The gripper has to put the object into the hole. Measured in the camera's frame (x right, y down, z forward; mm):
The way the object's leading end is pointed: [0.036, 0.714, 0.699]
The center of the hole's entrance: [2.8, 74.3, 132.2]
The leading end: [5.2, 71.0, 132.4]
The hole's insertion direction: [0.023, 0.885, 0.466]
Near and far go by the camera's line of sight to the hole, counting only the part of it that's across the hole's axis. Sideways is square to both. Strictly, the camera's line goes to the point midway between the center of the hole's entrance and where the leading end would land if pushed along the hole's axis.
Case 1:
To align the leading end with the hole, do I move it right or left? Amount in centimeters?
Left, 0.24 cm
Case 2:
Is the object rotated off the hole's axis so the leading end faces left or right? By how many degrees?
Right, 1°
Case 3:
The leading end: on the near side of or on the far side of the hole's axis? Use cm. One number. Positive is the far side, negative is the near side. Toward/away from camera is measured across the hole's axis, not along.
0.18
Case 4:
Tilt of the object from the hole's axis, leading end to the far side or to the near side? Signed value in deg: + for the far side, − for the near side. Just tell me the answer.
17
